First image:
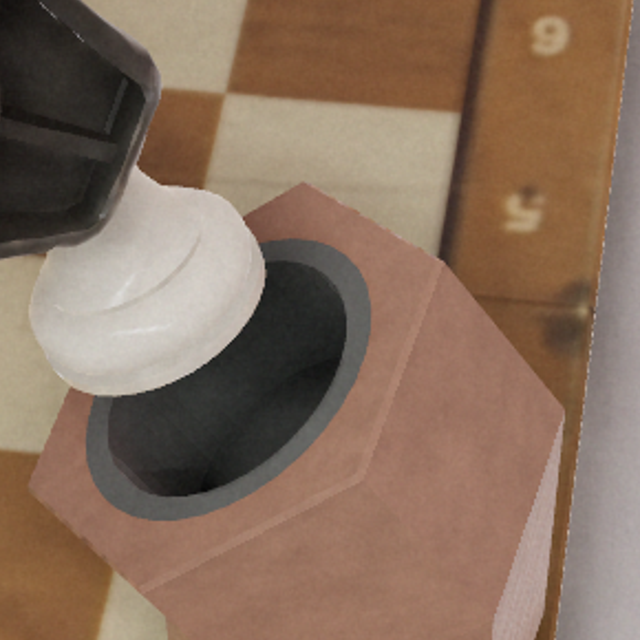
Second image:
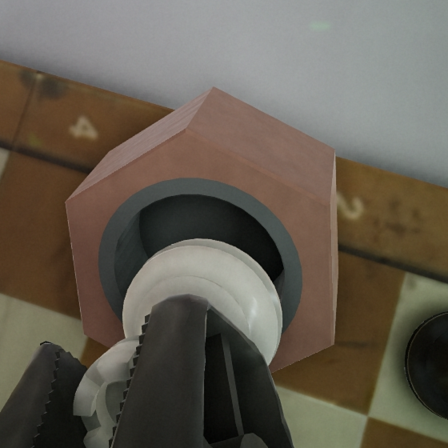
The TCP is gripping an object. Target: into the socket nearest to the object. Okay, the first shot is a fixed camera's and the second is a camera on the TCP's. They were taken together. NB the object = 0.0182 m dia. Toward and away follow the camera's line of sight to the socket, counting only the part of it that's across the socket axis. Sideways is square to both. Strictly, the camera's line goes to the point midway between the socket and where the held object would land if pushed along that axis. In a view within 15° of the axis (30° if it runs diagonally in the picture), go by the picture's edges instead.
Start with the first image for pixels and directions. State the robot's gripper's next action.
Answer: Swing the object's tail end 11° left, pivoting on its leading end. Move the object 3.7 mm farther from the camera. Then slide it straight in.
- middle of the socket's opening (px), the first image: [224, 376]
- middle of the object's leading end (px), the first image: [158, 312]
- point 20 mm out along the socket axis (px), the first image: [78, 225]
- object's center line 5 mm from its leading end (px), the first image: [131, 265]
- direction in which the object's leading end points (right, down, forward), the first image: [0.42, 0.62, 0.66]
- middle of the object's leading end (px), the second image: [206, 312]
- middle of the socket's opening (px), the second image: [197, 274]
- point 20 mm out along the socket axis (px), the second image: [163, 360]
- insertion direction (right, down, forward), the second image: [0.22, -0.32, 0.92]
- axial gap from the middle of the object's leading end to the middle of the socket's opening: 11.7 mm
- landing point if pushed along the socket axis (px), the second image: [222, 266]
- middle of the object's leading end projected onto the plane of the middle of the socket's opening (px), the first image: [241, 398]

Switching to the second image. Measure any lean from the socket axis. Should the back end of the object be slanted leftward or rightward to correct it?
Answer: It should be slanted rightward.

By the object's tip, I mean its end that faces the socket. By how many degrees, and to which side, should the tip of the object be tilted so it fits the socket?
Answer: 7° to the left
